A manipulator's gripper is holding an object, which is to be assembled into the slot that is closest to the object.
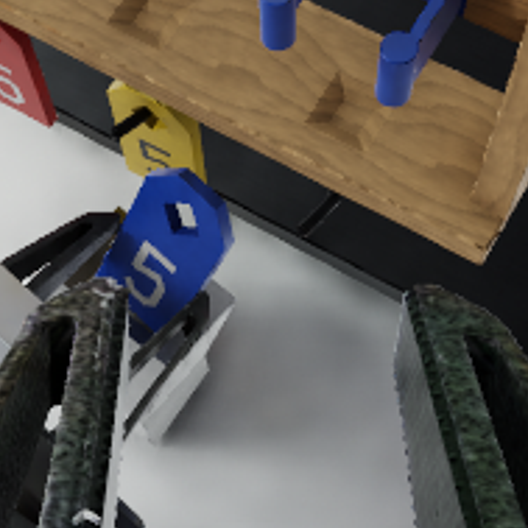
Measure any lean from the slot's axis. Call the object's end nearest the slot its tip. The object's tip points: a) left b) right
a
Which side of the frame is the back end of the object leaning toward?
Right
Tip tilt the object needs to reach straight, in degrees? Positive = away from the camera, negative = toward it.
+5°
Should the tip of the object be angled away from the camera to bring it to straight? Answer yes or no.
yes
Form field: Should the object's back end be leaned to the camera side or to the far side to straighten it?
The back end should be leaned 5° to the camera side.
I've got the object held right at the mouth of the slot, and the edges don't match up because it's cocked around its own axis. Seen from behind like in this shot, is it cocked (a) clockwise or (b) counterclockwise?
a
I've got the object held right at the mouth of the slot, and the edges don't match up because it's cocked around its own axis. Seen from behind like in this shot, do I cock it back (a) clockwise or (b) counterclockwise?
b
